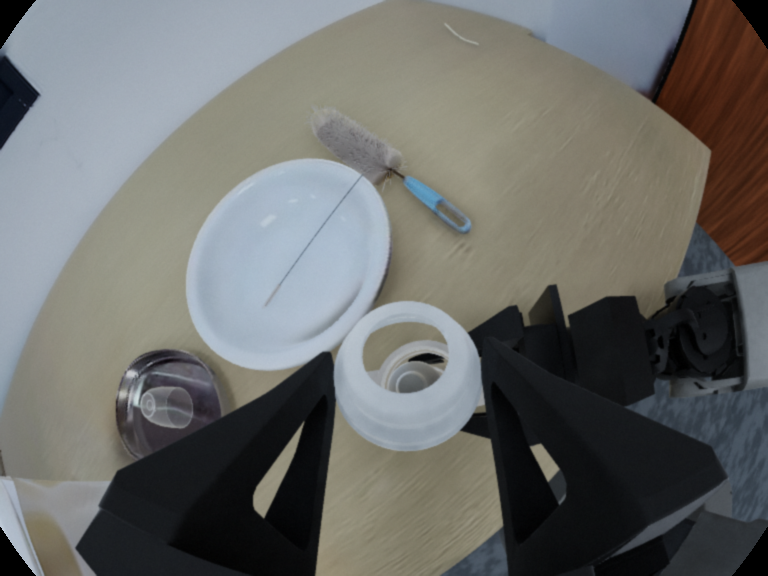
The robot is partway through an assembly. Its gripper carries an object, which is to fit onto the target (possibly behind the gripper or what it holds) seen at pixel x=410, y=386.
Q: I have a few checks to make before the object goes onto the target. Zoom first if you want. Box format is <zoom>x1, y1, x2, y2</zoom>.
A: <zoom>260, 270, 490, 500</zoom>
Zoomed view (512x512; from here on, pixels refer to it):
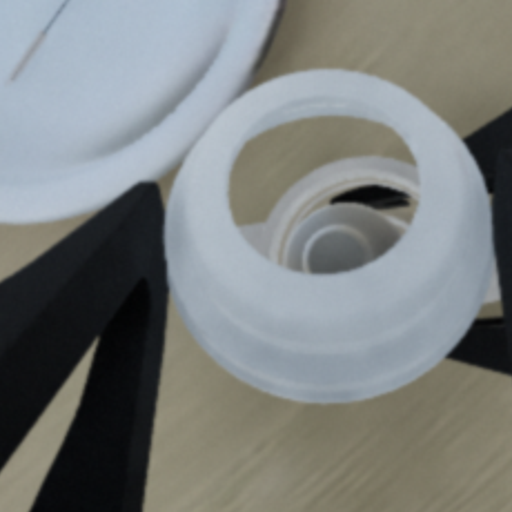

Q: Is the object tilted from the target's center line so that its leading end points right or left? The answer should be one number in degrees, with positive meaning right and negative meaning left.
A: -3.8

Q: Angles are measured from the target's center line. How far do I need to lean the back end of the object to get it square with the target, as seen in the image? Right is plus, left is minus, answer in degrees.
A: -3.8°

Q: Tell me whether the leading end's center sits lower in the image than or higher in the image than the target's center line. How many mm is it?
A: 2 mm higher

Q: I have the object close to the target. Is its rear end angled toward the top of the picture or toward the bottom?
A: Top

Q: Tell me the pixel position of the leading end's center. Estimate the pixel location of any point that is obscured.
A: (329, 241)

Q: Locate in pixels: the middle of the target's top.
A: (336, 258)

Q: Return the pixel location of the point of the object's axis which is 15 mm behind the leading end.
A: (326, 206)

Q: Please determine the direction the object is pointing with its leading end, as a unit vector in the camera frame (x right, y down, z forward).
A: [0.10, 0.59, 0.80]

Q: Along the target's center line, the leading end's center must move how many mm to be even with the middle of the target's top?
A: Can't tell exactly from nearly end-on: about 0 to 13 mm. A side view would help.

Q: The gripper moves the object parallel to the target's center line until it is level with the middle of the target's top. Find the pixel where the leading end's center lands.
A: (333, 244)

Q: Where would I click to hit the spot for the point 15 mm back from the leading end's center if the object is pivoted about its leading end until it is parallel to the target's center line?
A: (318, 235)
